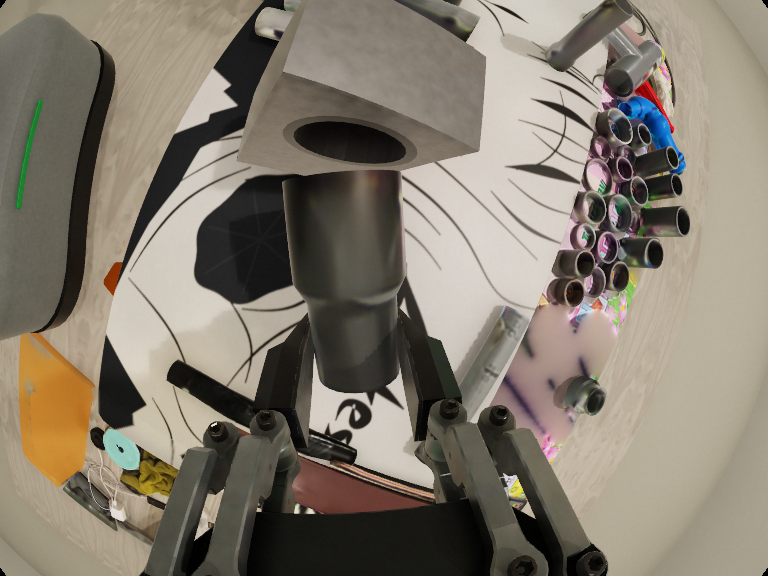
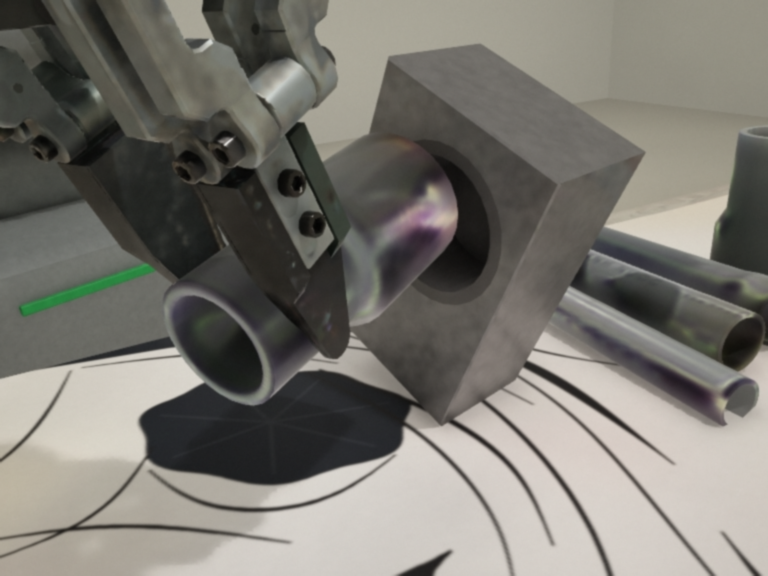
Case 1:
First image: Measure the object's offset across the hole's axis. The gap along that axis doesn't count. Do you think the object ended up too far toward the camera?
Yes

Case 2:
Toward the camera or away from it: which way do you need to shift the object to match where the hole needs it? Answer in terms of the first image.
Away

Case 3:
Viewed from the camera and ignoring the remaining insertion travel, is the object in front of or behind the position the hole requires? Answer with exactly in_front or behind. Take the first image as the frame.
in_front

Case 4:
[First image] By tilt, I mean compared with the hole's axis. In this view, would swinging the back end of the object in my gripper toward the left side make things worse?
No

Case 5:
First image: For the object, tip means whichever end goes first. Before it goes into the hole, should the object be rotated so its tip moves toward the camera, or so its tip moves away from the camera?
It should be rotated so its tip moves away from the camera.

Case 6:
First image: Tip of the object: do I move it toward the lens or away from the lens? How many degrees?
Away from the lens, 9°
